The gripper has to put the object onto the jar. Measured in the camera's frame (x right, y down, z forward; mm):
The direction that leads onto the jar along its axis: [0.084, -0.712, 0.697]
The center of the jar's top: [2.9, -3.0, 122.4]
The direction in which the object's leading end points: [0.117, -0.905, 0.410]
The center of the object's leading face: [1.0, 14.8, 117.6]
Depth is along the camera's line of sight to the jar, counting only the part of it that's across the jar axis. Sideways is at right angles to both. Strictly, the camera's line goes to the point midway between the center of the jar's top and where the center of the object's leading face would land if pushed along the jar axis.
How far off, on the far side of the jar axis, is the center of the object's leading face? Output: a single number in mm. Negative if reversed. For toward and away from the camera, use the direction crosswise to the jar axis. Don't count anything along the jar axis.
9.0
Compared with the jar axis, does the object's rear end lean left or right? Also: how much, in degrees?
Left, 1°
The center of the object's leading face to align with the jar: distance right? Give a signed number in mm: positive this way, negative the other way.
0.1
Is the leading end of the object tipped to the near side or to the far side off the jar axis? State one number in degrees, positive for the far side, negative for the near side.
-20
